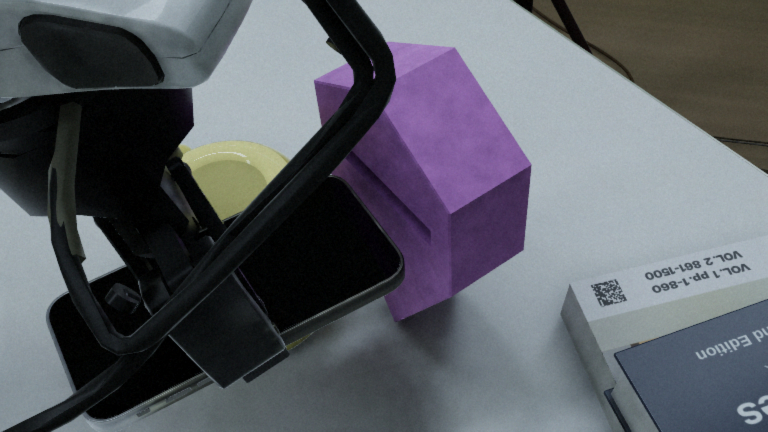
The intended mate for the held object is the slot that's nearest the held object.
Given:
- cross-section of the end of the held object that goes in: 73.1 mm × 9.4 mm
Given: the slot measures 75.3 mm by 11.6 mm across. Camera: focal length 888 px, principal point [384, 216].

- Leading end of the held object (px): [374, 221]
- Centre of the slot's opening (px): [380, 187]
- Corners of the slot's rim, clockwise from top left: [334, 132], [430, 230], [431, 247], [336, 149]
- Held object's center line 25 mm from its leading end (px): [326, 244]
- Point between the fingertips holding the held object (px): [236, 307]
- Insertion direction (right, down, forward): [0.81, -0.48, 0.33]
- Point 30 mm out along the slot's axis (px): [326, 219]
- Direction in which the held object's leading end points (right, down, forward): [0.87, -0.42, 0.28]
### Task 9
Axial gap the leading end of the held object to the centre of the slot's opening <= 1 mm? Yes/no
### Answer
No
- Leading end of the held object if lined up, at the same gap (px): [365, 196]
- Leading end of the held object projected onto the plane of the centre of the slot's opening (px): [389, 212]
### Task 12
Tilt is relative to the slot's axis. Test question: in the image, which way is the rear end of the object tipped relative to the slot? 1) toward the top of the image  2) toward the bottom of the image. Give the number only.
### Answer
1
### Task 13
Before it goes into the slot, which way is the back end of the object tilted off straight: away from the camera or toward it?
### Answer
The back end is tilted 3.0° away from the camera.
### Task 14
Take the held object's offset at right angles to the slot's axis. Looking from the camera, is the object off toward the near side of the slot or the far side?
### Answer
Far side
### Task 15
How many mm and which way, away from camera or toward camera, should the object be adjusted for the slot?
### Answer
7.4 mm toward the camera.
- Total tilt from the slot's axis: 5.5 degrees
